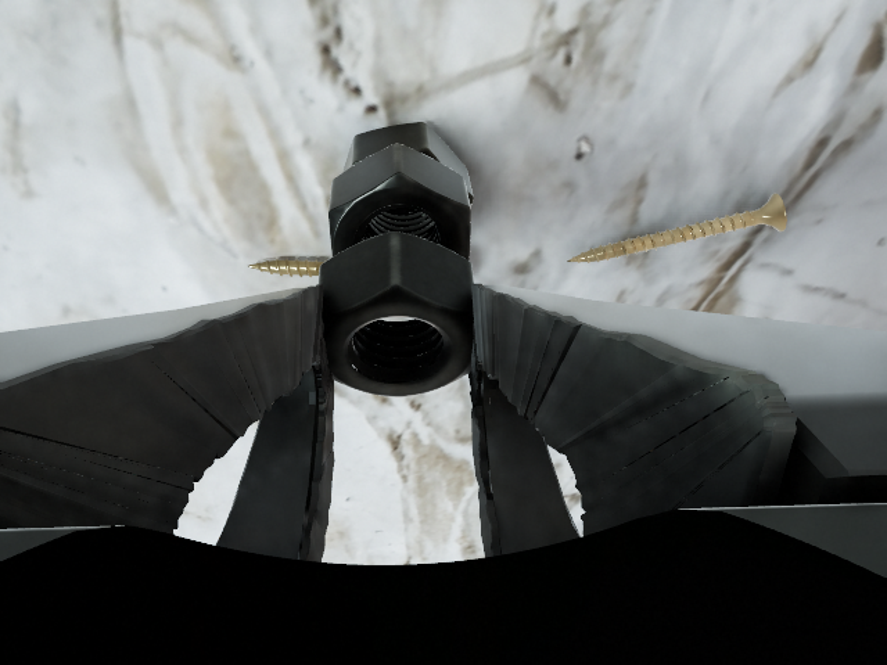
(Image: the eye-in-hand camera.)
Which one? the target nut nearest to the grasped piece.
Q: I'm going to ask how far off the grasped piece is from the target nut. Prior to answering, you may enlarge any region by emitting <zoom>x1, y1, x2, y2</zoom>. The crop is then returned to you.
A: <zoom>210, 70, 560, 420</zoom>
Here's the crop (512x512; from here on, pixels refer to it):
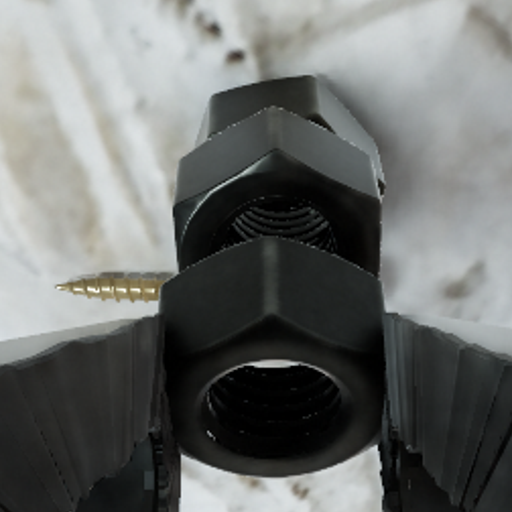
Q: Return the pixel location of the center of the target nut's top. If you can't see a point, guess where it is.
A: [279, 261]
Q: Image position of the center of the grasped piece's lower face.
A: [273, 319]
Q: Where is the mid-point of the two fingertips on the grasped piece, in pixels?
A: [274, 380]
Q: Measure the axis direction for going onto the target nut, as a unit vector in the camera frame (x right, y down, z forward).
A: [-0.08, -0.64, 0.76]
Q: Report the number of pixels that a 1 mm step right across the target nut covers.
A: 9.8
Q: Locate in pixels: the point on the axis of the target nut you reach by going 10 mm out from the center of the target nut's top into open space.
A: [283, 319]
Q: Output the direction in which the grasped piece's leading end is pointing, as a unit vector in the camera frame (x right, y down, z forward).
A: [-0.06, -0.76, 0.64]
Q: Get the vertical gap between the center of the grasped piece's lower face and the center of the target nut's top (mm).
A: 6.3
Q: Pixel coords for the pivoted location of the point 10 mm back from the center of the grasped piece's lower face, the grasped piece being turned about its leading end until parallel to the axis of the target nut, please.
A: [276, 384]
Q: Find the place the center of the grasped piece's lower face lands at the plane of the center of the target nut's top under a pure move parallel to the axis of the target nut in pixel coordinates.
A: [271, 283]
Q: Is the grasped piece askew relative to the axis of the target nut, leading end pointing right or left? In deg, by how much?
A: 1° right
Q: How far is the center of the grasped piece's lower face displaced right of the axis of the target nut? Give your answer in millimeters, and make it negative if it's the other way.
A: -0.9
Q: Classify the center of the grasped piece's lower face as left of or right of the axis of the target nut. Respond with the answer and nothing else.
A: Left
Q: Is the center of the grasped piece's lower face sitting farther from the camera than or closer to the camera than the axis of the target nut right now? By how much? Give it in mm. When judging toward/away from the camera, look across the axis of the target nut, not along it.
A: 2.6 mm farther
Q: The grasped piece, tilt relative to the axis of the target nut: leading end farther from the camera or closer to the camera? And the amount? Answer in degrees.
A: 10° closer
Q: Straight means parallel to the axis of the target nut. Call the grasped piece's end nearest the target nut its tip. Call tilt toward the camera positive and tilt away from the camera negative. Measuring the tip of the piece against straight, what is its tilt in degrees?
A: +10°
